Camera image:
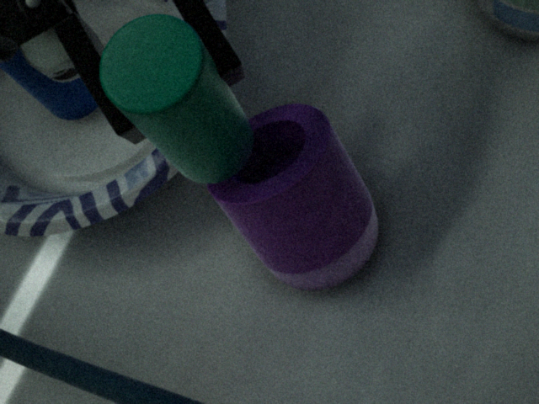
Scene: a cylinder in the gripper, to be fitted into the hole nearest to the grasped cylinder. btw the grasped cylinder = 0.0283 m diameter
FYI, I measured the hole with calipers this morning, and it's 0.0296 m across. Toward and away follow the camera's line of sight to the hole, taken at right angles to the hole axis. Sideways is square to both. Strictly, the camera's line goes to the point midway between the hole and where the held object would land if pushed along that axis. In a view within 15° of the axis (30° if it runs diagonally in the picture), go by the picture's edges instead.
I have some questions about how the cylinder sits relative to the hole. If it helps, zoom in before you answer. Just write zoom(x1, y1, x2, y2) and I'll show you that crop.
zoom(120, 0, 430, 310)
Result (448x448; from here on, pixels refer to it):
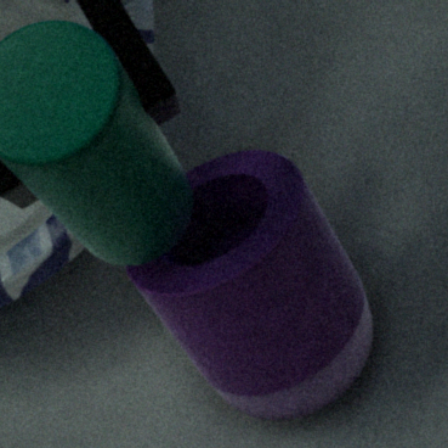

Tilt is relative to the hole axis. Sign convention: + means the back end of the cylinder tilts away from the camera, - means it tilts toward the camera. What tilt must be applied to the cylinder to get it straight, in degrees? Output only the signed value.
+32.9

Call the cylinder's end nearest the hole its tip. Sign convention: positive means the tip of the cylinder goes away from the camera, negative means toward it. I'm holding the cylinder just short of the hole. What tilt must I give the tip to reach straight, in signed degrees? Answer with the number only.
-32.9

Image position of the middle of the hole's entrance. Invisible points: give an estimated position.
[210, 218]

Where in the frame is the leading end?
[133, 207]

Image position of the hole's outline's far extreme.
[190, 190]

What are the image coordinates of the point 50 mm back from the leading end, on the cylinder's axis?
[63, 114]

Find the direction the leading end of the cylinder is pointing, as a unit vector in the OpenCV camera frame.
[0.19, 0.27, 0.94]

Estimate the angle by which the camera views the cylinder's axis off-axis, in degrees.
25.5°

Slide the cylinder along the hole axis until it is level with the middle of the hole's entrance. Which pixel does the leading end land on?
[161, 246]
